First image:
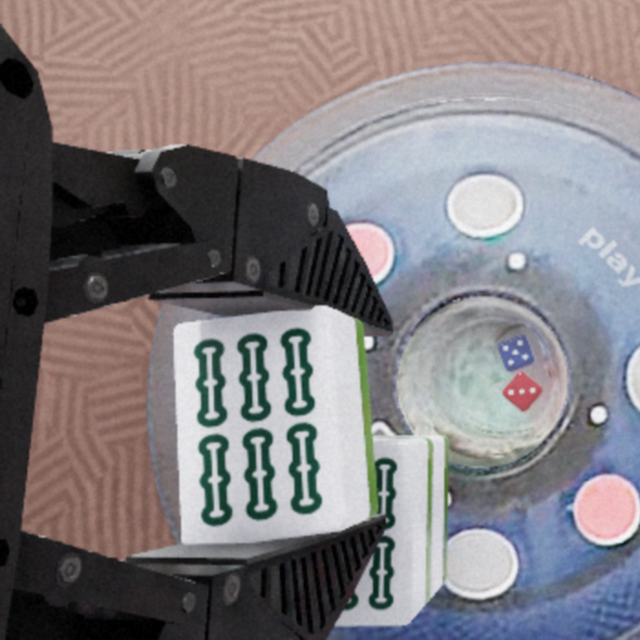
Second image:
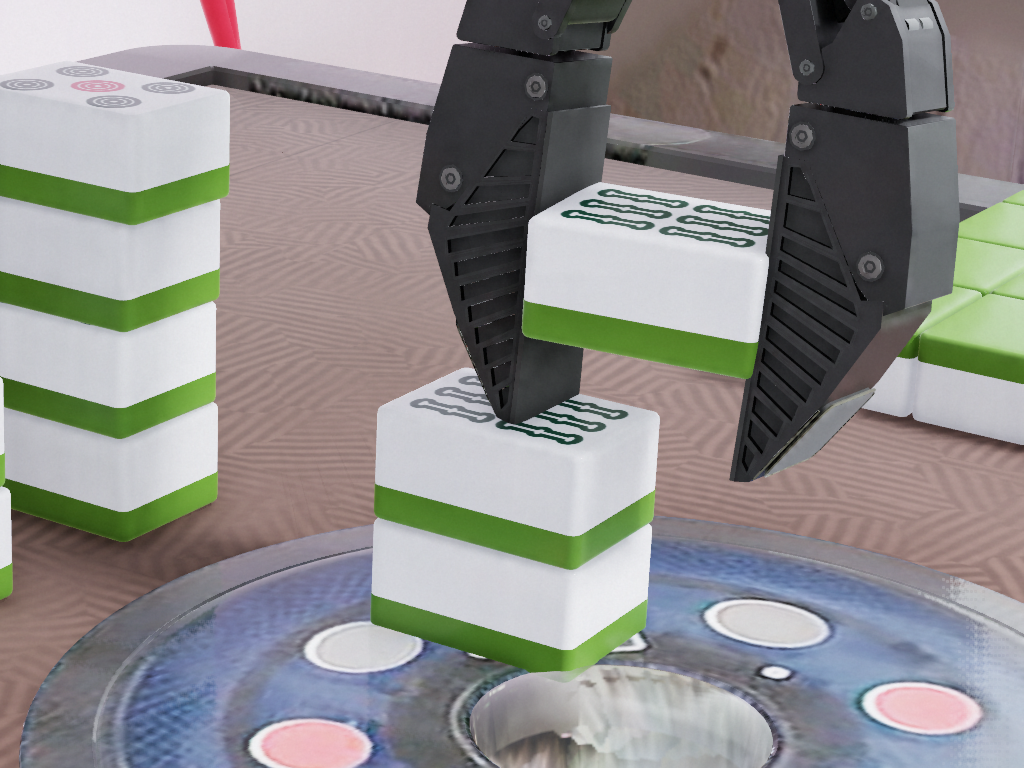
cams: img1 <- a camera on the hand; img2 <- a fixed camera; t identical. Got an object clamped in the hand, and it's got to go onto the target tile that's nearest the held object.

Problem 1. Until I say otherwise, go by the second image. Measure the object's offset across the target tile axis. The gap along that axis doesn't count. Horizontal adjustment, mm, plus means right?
-29.0 mm
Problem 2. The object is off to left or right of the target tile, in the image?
Right
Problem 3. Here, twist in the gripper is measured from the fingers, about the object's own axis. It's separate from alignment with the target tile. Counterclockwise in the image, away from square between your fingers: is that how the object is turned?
Yes
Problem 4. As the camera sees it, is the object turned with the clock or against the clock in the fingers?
against
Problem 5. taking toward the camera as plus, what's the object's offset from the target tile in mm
+8.9 mm
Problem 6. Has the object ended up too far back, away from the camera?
No
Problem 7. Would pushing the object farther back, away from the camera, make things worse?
No
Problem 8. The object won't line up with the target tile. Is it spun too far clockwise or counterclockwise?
It's spun 6.8° too far counterclockwise.
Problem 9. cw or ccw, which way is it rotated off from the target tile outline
ccw
